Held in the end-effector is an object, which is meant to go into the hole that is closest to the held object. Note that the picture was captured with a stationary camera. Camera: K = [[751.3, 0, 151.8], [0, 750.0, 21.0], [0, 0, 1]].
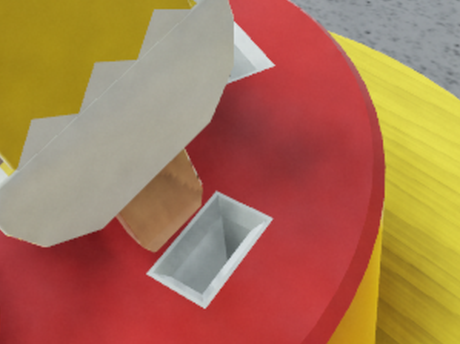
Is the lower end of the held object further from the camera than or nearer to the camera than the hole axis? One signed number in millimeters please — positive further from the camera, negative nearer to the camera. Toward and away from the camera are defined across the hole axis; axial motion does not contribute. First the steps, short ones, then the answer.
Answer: Bottom at (175,225), hole at (211,245)
Gap along the axis ≈ 5.4 mm
Pushed straight in, it lands at (180,256)
Its miss has a component of 5.8 px nearer to the camera
Scale that way ≈ 7.31 px/mm
Offset = 5.8 / 7.31 = 0.8 mm
So: -0.8
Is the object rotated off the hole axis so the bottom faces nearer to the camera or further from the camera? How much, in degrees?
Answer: 12° further
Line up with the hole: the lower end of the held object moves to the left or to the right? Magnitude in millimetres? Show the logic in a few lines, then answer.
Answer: Bottom at (175,225), hole at (211,245)
Gap along the axis ≈ 5.4 mm
Pushed straight in, it lands at (180,256)
Its miss has a component of 31.8 px to the left
Scale that way ≈ 8.79 px/mm
Offset = 31.8 / 8.79 = 3.6 mm
So: 3.6 mm right
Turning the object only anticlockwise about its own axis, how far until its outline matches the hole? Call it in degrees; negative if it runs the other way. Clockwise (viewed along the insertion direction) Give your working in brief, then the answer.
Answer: Across its bottom, its midline runs from (149,252) to (200,199)
Matched to the hole, that would run from (154,256) to (194,195)
So it's rolled about 12° clockwise
So: 12
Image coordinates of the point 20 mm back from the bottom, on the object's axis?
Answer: (117,128)
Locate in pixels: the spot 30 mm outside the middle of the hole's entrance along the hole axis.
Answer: (182,38)
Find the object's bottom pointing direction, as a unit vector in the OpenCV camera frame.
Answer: [0.28, 0.63, 0.72]
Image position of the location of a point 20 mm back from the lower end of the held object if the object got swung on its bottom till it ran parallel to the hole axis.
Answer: (150,87)
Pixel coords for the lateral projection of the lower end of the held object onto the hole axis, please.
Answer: (206,214)
